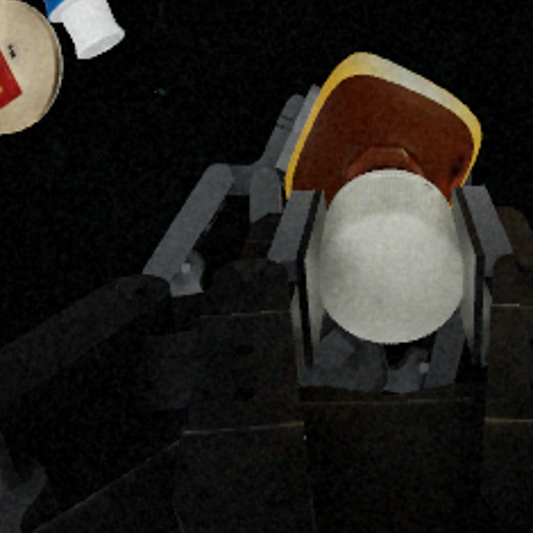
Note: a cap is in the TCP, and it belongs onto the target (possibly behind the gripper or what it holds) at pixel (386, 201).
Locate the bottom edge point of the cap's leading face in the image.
(389, 288)
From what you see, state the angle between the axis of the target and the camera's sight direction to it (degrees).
13°
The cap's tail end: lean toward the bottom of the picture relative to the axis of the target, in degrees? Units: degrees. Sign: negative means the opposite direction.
+8
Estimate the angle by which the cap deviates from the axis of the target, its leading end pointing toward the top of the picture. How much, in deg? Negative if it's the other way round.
+8
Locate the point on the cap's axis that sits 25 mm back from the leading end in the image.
(391, 282)
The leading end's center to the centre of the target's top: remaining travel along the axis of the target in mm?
Unclear when looking along the axis: about 21 to 42 mm. A side view would settle it.
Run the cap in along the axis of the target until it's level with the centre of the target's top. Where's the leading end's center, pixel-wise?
(386, 200)
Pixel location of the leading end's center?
(389, 230)
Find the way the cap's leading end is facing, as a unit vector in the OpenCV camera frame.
[-0.03, -0.28, 0.96]
